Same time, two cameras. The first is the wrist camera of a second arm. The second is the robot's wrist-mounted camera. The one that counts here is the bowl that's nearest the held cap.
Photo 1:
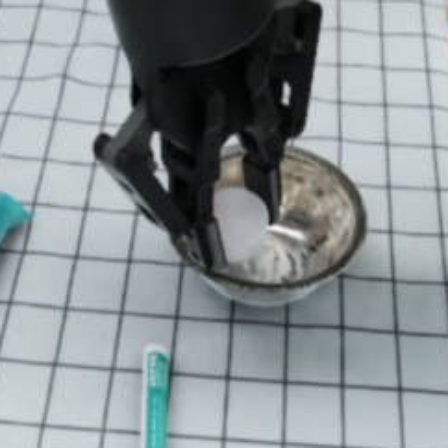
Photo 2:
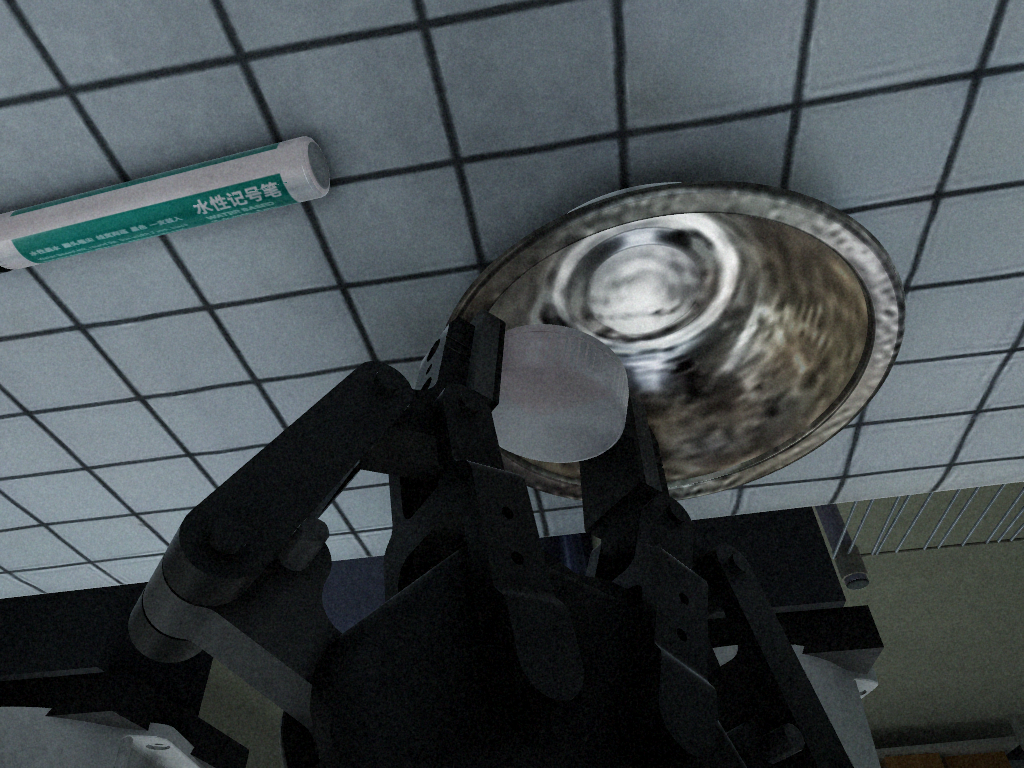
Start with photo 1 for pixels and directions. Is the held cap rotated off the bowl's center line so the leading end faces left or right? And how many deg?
right, 0.1 degrees
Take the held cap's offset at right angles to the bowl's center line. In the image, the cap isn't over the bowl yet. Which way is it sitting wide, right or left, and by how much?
Left, 20.0 mm
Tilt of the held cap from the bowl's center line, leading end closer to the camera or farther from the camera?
farther
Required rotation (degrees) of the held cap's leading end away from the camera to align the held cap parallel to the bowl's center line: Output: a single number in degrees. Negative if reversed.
-12.2
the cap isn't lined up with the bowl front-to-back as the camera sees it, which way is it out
forward, toward the camera
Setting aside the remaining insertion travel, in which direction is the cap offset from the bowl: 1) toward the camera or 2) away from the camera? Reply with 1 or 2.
1
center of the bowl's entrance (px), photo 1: (266, 213)
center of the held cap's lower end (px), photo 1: (233, 232)
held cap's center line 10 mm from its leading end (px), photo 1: (234, 222)
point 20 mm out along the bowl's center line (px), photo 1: (269, 186)
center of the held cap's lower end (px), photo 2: (552, 377)
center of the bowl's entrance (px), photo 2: (659, 384)
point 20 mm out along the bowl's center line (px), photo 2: (671, 437)
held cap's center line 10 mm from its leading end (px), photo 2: (546, 405)
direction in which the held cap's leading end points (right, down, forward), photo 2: [0.18, -0.75, 0.64]
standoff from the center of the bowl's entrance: 10.0 mm
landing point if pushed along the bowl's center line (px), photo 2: (550, 351)
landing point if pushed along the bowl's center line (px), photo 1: (233, 246)
